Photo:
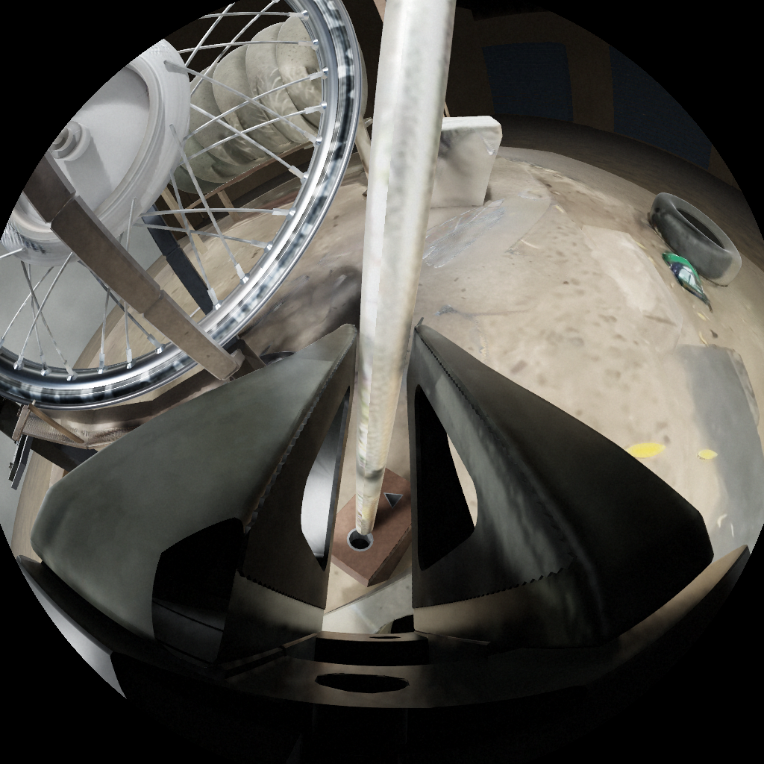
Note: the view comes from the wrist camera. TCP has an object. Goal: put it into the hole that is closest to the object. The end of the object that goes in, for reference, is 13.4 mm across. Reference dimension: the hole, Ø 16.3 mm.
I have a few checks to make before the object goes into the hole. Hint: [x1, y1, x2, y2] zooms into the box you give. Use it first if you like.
[320, 480, 420, 580]
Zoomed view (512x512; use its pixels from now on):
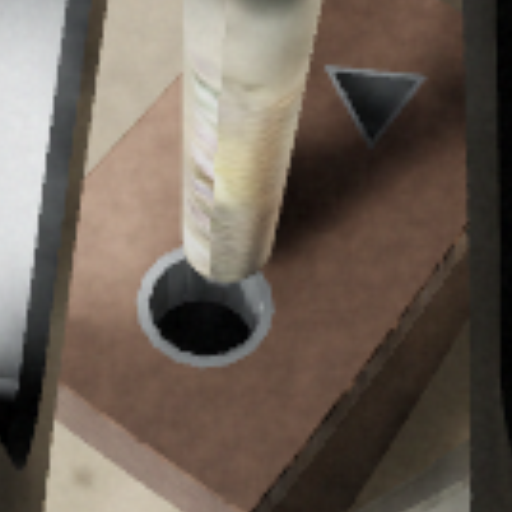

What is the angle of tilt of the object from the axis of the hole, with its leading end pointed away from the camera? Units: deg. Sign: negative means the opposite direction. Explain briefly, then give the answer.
If it were straight, the object would be seen about 21° from end-on
It's seen about 16° from end-on
Its rear end leans 21 - 16 = 5° nearer to the camera, so its leading end points further from the camera
So: 5

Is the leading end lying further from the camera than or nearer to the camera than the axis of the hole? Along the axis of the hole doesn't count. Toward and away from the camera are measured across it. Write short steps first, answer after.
Leading end at (227, 240), hole at (205, 305)
Gap along the axis ≈ 0.6 mm
Pushed straight in, it lands at (227, 242)
Its miss has a component of 64.5 px further from the camera
Scale that way ≈ 6.06 px/mm
Offset = 64.5 / 6.06 = 10.6 mm
So: Further

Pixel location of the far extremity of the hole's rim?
(209, 254)

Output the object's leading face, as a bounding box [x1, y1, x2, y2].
[182, 200, 271, 282]

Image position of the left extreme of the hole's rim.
(148, 299)

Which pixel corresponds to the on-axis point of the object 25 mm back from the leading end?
(233, 191)

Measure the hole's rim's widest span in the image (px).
113 px

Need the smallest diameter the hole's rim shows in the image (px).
100 px

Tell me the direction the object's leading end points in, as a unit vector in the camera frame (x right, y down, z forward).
[-0.09, 0.71, 0.70]

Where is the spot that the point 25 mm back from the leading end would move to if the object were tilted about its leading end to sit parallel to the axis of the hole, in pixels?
(233, 176)
